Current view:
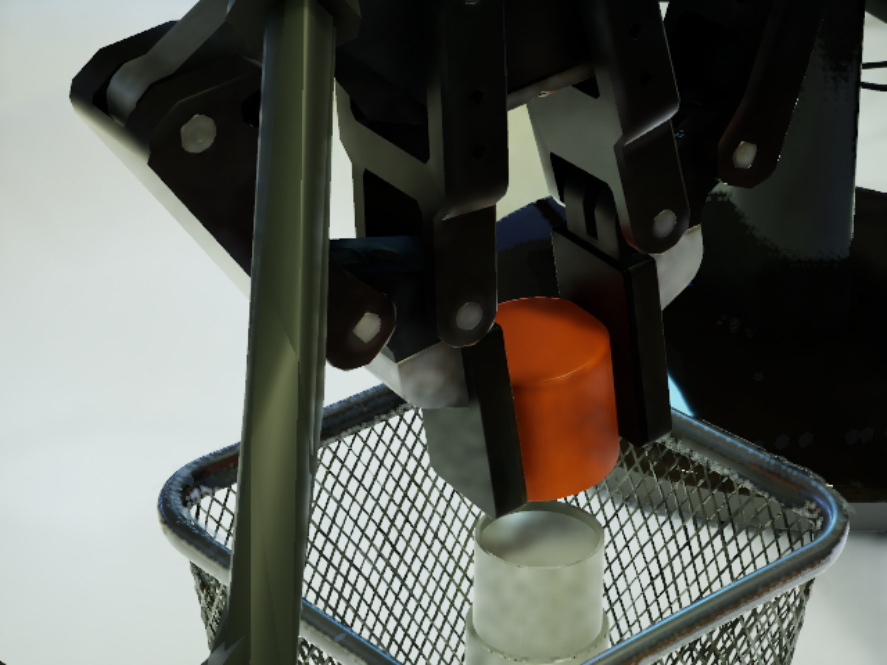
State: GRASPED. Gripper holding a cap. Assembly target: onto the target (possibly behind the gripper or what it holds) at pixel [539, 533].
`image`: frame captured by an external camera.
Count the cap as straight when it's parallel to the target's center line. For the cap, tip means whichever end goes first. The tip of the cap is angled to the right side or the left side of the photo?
It is angled to the right side.
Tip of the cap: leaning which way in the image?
Right
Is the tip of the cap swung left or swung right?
It's swung right.
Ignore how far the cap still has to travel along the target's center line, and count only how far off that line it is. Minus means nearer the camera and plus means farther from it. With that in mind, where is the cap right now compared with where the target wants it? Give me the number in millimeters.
-3 mm
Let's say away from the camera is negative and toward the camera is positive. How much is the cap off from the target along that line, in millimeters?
+3 mm
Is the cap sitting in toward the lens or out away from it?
in
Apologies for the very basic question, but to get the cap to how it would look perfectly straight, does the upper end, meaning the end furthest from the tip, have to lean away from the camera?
Yes
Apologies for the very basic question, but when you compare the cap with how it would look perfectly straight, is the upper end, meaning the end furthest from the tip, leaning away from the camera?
No
